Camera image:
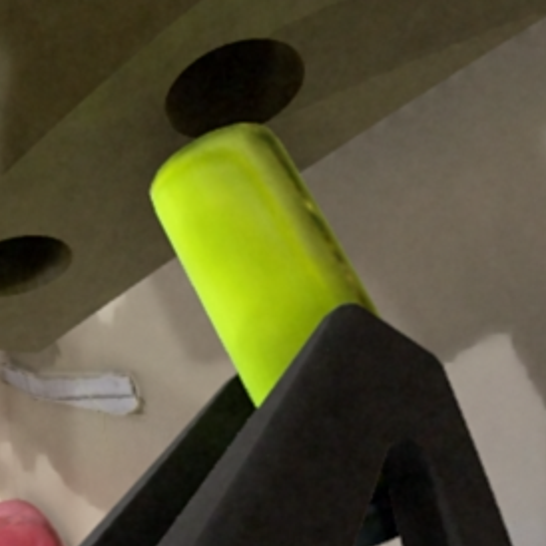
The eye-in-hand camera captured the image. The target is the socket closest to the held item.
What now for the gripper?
Tilt the held item's tail end 6 degrees left and 10 degrees closer to the camera, pivoting on its leading end. Shift the held item 6 mm right and 2 mm closer to the camera. Then push it straight in.
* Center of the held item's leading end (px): (209, 161)
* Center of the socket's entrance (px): (236, 92)
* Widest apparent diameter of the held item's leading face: 138 px
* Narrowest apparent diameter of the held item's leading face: 54 px
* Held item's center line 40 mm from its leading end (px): (369, 455)
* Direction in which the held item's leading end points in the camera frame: [-0.46, -0.87, 0.19]
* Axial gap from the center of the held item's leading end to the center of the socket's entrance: 7 mm
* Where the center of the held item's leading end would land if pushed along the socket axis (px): (193, 121)
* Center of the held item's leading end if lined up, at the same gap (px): (254, 131)
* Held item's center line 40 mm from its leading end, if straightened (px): (334, 473)
